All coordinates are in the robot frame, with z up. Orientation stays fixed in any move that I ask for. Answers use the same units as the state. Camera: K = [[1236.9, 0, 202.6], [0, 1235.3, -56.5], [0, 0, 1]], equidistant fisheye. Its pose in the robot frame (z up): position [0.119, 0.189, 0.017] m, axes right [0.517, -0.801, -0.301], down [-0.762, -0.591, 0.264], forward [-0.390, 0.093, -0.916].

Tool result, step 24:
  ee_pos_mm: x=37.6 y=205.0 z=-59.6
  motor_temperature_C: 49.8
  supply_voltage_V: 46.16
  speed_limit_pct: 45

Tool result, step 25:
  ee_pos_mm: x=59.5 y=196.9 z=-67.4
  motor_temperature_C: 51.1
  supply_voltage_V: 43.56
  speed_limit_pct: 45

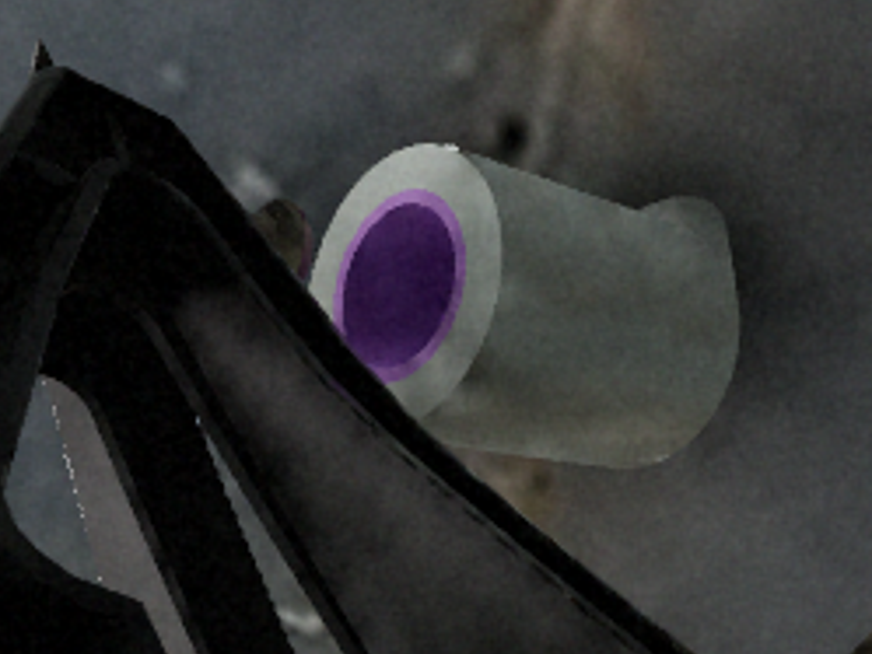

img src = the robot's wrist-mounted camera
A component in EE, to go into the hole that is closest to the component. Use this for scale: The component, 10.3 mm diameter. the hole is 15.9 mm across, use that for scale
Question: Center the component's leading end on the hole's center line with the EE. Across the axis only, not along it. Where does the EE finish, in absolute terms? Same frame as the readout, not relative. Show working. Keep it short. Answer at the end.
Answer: Now at x=59.5 y=196.9 z=-67.4
Move by x=2.2 y=-1.4 z=2.1
x: 59.5 + 2.2 = 61.7
y: 196.9 - 1.4 = 195.5
z: -67.4 + 2.1 = -65.3
So: x=61.7 y=195.5 z=-65.3
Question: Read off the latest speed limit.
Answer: 45%
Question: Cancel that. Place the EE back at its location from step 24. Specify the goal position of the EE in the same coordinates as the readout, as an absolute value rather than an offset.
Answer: x=37.6 y=205.0 z=-59.6
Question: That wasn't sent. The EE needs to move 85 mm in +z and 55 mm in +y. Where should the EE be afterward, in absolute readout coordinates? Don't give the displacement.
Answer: x=59.5 y=251.9 z=17.6
